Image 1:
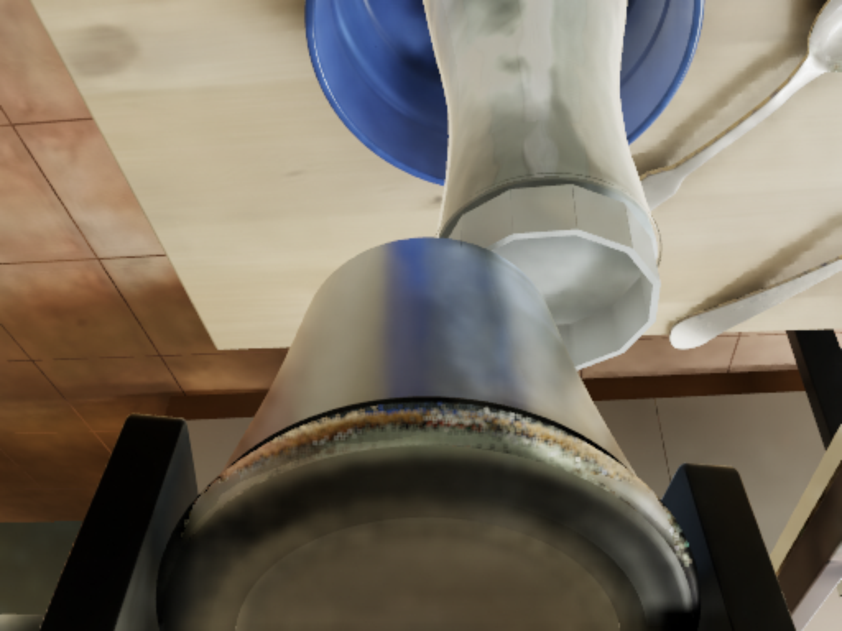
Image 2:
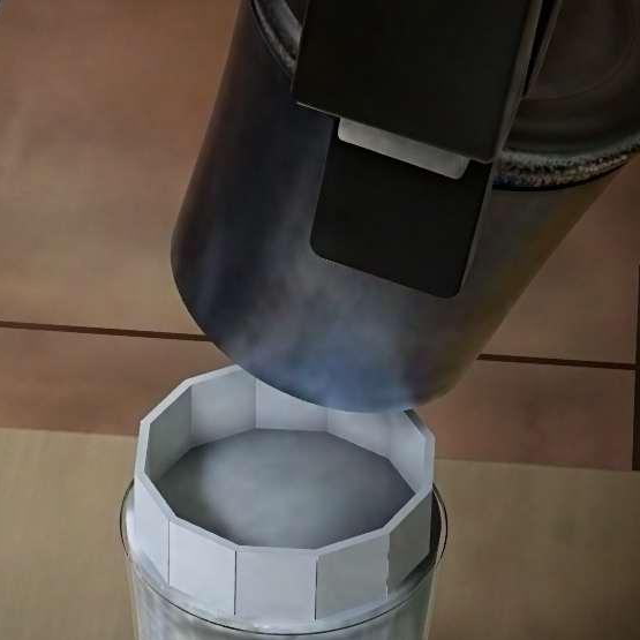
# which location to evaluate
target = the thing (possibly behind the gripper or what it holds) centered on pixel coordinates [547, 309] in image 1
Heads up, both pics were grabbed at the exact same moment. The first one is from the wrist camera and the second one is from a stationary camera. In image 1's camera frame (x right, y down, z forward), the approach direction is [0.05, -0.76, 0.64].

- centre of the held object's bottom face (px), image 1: (427, 352)
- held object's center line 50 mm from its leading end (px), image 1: (427, 563)
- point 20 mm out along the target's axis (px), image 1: (553, 392)
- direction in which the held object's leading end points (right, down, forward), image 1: [0.01, -0.52, 0.86]
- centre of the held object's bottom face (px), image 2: (325, 289)
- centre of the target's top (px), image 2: (285, 455)
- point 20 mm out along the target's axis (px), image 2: (288, 348)
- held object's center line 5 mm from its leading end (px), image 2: (337, 266)
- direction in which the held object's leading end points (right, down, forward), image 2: [-0.29, 0.66, 0.69]
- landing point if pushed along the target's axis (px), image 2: (323, 355)
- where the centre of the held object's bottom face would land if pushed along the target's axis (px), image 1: (430, 301)
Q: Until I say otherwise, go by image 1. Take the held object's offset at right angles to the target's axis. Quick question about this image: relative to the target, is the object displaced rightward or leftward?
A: It's displaced leftward.
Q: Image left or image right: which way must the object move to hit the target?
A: Image right
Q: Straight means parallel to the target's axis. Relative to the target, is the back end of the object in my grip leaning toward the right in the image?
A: Yes
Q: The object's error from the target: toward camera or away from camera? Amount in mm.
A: Toward camera, 2.6 mm.
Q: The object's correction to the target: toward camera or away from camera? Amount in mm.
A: Away from camera, 2.6 mm.
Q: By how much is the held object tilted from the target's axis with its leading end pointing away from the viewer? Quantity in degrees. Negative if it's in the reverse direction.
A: 19
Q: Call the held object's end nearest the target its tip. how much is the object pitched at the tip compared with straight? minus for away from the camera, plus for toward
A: -19°
